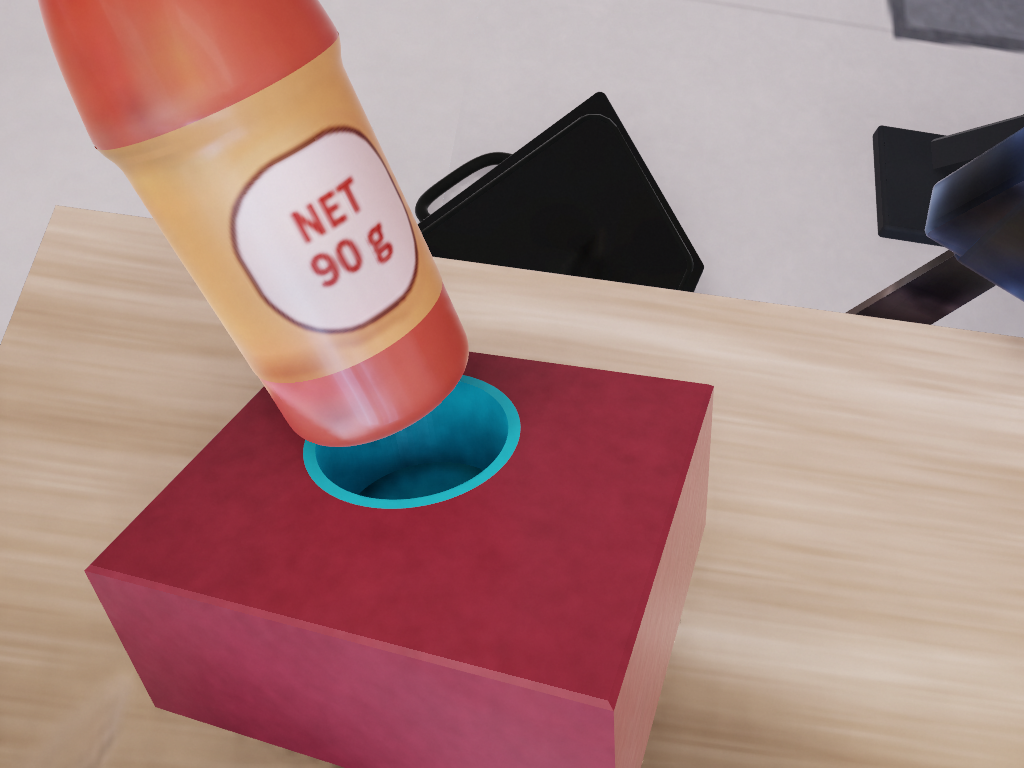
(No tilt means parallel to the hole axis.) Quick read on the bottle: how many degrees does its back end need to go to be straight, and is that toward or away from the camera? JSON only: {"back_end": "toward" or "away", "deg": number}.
{"back_end": "toward", "deg": 4}
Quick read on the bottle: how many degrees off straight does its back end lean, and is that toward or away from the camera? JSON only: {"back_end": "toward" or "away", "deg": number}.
{"back_end": "away", "deg": 4}
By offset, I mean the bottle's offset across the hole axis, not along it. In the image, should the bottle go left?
No
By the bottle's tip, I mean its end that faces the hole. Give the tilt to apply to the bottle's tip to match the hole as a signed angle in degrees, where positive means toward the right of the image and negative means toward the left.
-15°
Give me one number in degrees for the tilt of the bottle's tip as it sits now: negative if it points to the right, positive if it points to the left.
-15°
